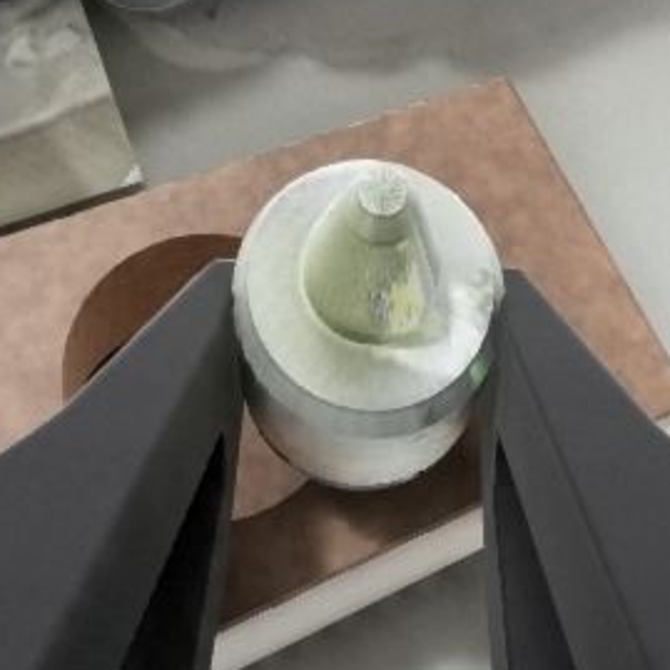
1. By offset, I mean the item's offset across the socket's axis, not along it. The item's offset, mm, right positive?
13.4 mm
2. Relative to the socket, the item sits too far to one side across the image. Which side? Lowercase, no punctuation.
right
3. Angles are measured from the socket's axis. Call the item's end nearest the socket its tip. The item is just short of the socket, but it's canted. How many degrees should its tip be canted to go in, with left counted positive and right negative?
+7°
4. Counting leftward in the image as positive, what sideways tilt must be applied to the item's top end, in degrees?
-7°
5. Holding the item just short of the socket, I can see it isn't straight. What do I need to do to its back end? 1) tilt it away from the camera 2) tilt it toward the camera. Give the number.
1
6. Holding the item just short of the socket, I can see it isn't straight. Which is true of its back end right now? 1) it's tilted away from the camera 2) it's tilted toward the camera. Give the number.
2
